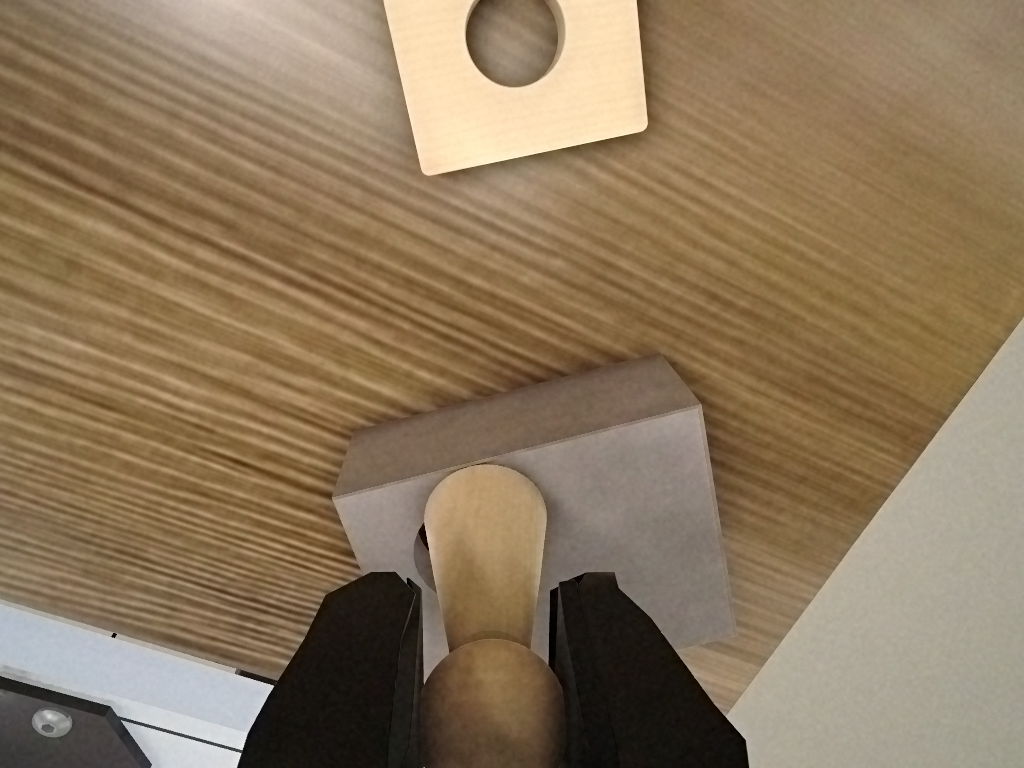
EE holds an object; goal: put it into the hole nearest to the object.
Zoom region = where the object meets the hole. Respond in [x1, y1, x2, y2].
[210, 138, 840, 768]
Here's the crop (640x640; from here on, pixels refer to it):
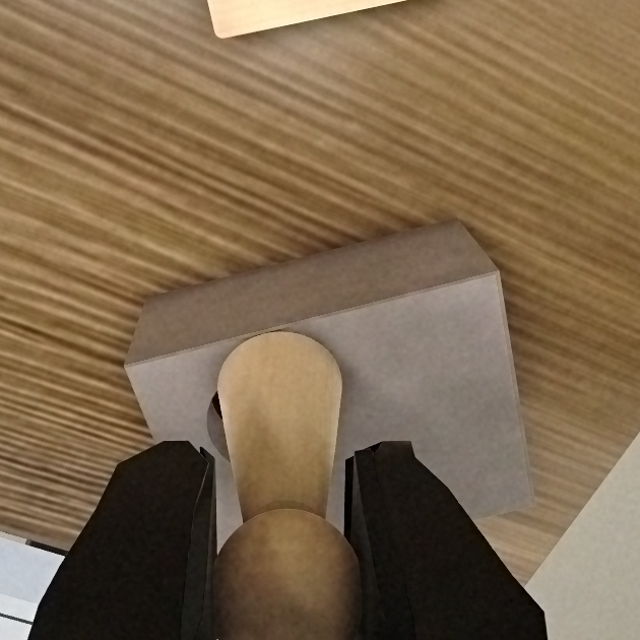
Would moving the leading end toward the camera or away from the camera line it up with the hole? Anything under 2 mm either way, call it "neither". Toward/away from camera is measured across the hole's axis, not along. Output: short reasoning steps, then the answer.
Leading end at [280, 386], hole at [272, 421]
Gap along the axis ≈ 0.8 mm
Pushed straight in, it lands at [280, 384]
Its miss has a component of 36.5 px toward the camera
Scale that way ≈ 4.24 px/mm
Offset = 36.5 / 4.24 = 8.6 mm
Answer: Away
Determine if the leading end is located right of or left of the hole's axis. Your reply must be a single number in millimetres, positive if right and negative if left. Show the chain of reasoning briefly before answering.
Leading end at [280, 386], hole at [272, 421]
Gap along the axis ≈ 0.8 mm
Pushed straight in, it lands at [280, 384]
Its miss has a component of 9.2 px right
Scale that way ≈ 5.01 px/mm
Offset = 9.2 / 5.01 = 1.8 mm
Answer: 1.8
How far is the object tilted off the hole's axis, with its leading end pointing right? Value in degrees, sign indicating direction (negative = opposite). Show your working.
Leading end at [280, 386]
50 mm back along its center line: [286, 591]
If it were straight, that would be at [291, 595]
The difference has a component of 5.0 px left
At about 7.65 px/mm, that's 5.0 / 7.65 = 0.7 mm
Its rear end leans asin(0.7 / 50) = 1° that way, so its leading end points right
Answer: 1
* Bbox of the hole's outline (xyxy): [206, 364, 337, 474]
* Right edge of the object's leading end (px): [341, 383]
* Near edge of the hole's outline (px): [269, 364]
